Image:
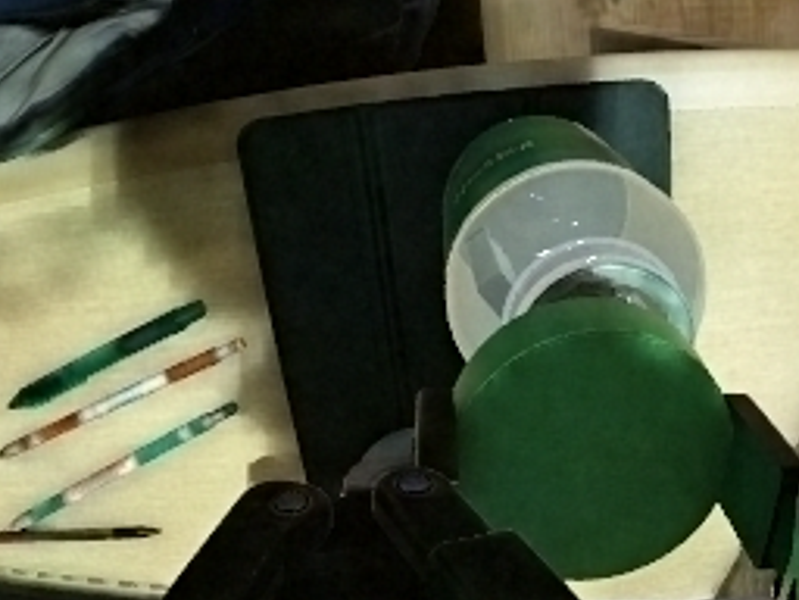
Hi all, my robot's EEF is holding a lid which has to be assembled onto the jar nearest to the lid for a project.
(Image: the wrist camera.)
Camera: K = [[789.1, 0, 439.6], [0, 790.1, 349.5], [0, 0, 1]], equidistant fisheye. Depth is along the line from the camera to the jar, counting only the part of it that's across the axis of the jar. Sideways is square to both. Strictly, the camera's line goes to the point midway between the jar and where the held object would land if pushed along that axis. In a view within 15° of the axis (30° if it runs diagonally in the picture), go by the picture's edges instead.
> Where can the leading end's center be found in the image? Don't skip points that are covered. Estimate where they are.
(582, 426)
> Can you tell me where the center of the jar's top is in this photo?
(606, 352)
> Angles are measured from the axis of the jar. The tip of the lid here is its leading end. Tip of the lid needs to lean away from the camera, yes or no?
No
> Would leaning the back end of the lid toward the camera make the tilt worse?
Yes
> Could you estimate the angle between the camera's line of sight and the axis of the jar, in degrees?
28.3°
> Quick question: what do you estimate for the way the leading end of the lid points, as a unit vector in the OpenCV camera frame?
[0.01, -0.37, 0.93]
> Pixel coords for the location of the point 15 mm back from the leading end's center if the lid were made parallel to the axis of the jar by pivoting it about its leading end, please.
(594, 463)
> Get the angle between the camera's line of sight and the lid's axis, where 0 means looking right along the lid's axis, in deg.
29.0°
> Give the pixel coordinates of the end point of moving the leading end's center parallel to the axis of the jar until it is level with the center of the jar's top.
(560, 361)
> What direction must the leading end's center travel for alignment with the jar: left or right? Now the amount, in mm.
right, 12.0 mm
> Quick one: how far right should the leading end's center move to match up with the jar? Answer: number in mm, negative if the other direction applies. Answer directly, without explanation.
12.0
